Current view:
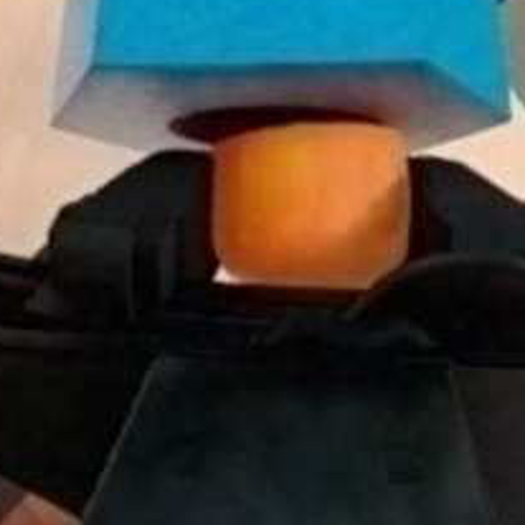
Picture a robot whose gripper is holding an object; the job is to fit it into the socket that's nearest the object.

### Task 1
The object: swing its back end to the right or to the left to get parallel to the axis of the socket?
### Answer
left
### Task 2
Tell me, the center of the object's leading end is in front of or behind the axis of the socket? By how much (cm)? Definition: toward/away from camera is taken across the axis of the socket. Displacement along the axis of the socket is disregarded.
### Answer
Can't tell exactly from this view: probably between 0.70 cm in front and 0.30 cm behind. I'd look again from closer, or from another side.
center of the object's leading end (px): (306, 137)
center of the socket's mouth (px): (275, 131)
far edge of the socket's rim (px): (277, 150)
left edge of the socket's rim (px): (179, 130)
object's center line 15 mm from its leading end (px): (312, 216)
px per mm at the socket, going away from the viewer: 1.1
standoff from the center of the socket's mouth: 0.15 cm
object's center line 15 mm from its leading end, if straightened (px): (307, 217)
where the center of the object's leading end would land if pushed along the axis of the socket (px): (306, 129)
